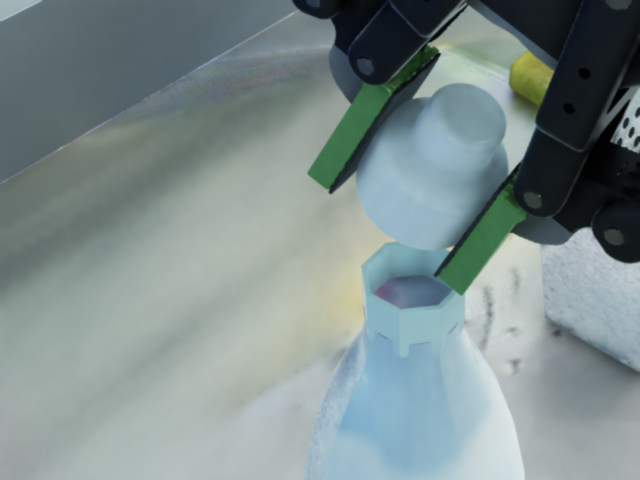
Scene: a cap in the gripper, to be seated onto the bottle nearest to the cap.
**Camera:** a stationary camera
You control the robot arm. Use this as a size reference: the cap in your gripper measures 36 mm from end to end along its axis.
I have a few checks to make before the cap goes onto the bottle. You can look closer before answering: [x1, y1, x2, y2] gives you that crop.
[190, 0, 530, 340]
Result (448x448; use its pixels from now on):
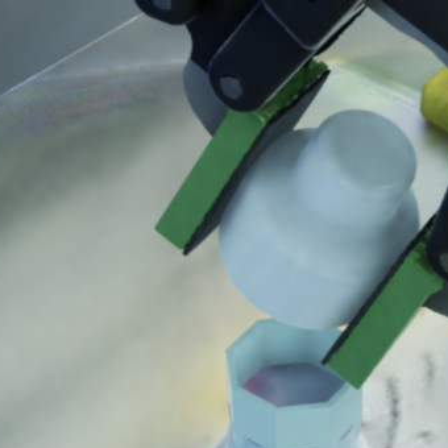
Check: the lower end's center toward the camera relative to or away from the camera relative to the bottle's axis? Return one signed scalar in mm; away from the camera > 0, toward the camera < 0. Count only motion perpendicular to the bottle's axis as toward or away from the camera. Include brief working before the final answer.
Lower end at x=300, y=255, bottle at x=293, y=361
Gap along the axis ≈ 26.7 mm
Pushed straight on, it lands at x=300, y=350
Its miss has a component of 10.9 px away from the camera
Scale that way ≈ 3.41 px/mm
Offset = 10.9 / 3.41 = 3.2 mm
So: 3.2
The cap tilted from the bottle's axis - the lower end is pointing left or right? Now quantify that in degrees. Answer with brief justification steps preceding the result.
Lower end at x=300, y=255
30 mm back along its center line: x=356, y=168
If it were straight, that would be at x=301, y=130
The difference has a component of 54.8 px right
At about 5.6 px/mm, that's 54.8 / 5.6 = 9.8 mm
Its rear end leans asin(9.8 / 30) = 19° that way, so its lower end points left
So: 19 deg left
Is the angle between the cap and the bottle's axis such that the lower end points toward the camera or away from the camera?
Away
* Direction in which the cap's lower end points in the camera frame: [-0.25, 0.48, 0.84]
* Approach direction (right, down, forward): [0.06, 0.72, 0.69]
